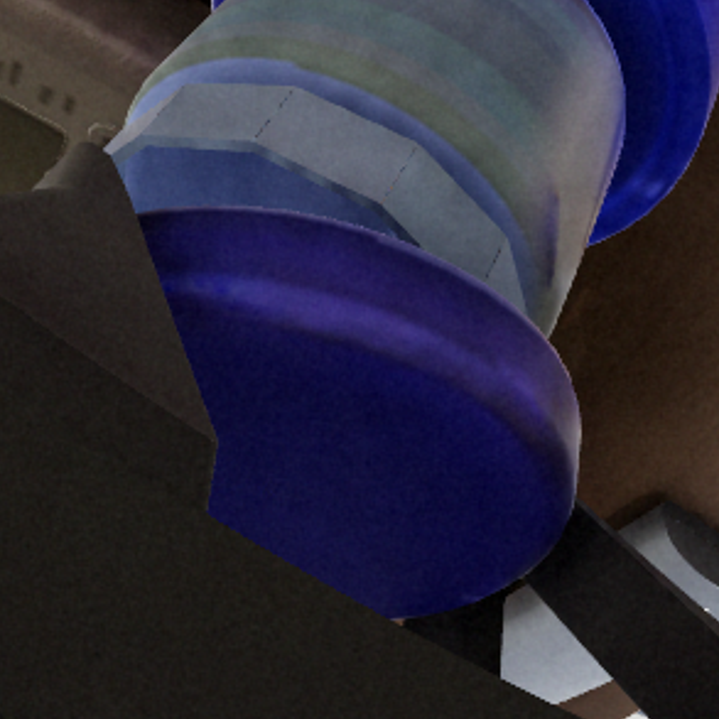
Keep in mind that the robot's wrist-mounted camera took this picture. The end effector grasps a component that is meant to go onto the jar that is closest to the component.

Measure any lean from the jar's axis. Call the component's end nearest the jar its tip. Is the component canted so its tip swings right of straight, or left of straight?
Left

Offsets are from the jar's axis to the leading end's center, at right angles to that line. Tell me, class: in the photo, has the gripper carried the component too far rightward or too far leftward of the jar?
It has carried it too far rightward.

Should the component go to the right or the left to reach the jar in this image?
The left

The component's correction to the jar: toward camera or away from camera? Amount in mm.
Away from camera, 4.1 mm.

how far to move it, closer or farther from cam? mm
farther, 4.1 mm

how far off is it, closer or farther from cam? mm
closer, 4.1 mm
